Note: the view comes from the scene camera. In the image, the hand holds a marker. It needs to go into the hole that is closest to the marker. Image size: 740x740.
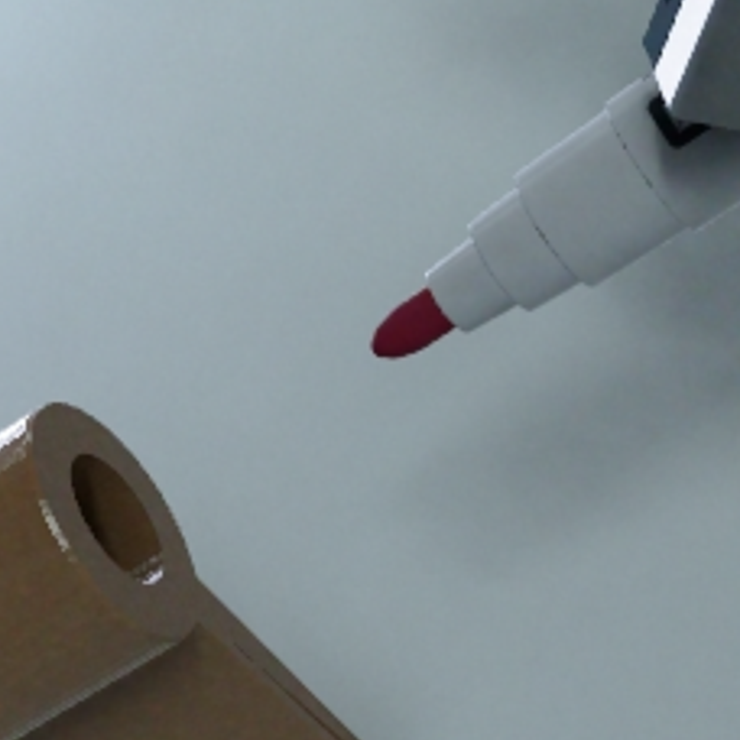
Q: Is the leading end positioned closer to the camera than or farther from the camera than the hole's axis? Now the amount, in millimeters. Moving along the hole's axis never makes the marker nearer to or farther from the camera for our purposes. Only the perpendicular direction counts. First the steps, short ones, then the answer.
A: Leading end at [374, 351], hole at [117, 518]
Gap along the axis ≈ 28.0 mm
Pushed straight in, it lands at [108, 518]
Its miss has a component of 8.0 px closer to the camera
Scale that way ≈ 4.55 px/mm
Offset = 8.0 / 4.55 = 1.8 mm
Final answer: 1.8 mm closer

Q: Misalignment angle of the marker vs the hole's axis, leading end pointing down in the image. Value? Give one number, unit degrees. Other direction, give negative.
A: 1

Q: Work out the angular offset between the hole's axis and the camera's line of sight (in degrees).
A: 67

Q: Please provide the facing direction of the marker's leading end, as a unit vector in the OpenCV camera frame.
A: [-0.76, 0.54, 0.35]

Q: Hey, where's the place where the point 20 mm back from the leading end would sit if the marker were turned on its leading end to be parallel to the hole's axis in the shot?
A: [581, 221]
